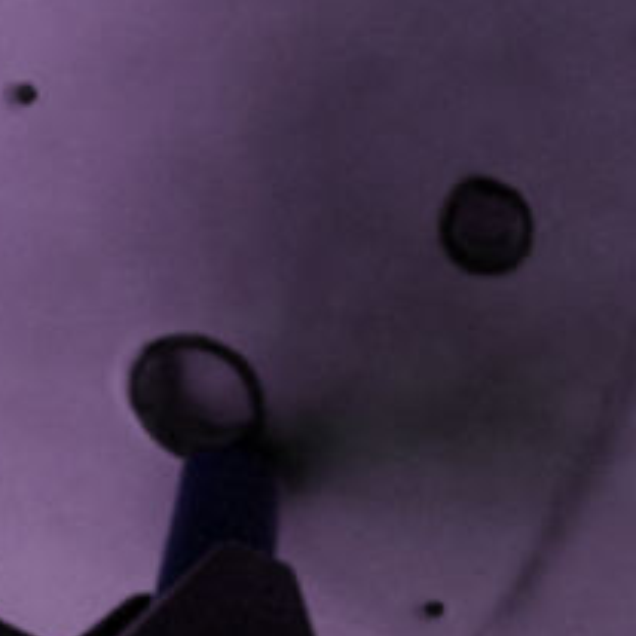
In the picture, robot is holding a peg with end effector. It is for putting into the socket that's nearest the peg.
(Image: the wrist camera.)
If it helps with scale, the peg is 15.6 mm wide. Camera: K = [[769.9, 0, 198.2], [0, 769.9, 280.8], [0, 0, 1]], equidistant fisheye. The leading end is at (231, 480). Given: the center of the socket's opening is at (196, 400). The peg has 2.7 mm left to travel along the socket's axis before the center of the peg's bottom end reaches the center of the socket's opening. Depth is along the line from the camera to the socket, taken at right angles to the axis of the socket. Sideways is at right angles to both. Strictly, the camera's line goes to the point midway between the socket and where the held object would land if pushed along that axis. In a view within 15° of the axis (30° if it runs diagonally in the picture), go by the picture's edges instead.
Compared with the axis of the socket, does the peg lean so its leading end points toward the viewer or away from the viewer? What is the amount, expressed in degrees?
toward, 4°
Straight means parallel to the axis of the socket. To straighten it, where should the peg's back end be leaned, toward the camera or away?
It should be leaned toward the camera.
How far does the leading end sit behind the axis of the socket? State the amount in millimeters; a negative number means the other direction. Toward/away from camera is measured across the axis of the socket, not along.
6.7
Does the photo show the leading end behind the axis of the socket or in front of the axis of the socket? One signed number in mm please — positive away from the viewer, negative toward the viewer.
6.7
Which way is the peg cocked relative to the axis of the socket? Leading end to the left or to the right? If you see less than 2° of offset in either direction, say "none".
left
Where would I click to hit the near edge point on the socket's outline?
(222, 359)
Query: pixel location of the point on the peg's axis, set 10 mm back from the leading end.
(224, 529)
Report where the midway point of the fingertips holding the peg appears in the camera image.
(204, 584)
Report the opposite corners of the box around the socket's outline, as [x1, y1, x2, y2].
[145, 348, 249, 449]
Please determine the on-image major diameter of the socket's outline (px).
112 px
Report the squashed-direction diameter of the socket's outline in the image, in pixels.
93 px
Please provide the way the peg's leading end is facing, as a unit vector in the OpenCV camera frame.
[0.13, -0.50, 0.86]
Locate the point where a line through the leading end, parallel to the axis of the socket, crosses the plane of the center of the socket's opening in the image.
(236, 471)
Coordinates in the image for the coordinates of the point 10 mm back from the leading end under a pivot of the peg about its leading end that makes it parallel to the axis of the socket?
(209, 517)
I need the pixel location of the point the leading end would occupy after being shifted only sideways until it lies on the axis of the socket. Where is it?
(189, 408)
